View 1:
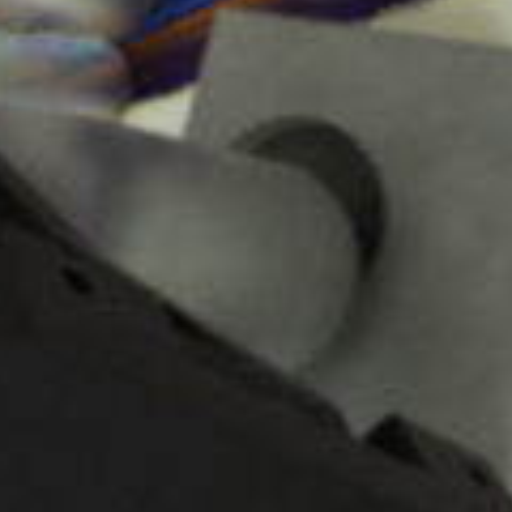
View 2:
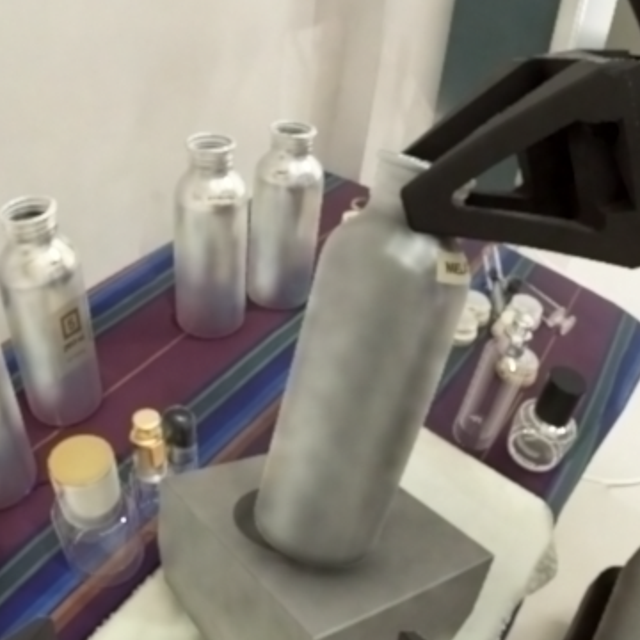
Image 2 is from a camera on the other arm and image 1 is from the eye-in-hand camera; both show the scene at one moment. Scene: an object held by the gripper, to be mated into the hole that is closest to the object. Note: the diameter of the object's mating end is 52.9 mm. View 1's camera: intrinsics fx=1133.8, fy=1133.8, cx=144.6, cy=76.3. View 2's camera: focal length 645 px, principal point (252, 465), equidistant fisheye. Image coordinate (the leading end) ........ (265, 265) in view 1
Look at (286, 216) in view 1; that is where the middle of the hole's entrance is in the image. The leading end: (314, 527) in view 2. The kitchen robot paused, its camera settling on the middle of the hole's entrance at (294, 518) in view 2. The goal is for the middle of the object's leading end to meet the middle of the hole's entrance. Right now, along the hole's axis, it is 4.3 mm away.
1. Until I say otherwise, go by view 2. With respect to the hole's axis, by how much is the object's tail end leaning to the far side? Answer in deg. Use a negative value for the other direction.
-1.2
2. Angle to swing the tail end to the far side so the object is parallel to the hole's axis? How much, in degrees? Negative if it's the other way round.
1.2
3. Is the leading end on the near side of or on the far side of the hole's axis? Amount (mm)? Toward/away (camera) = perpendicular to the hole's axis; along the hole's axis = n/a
near side, 10.0 mm
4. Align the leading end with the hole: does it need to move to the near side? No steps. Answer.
no
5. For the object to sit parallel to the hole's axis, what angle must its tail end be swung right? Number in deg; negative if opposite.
-6.1
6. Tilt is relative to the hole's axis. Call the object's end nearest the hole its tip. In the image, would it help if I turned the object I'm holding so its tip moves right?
Yes
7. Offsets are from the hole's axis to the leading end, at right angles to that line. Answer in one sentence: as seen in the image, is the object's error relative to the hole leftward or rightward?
Its error is rightward.
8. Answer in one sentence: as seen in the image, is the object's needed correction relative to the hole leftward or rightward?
Its needed correction is leftward.
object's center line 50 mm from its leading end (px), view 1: (171, 262)
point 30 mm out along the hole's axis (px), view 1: (232, 197)
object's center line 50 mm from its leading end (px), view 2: (349, 425)
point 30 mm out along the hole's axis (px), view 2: (304, 459)
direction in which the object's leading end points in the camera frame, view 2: [-0.21, 0.82, 0.52]
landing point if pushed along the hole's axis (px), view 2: (313, 535)
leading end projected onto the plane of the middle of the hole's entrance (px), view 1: (272, 267)
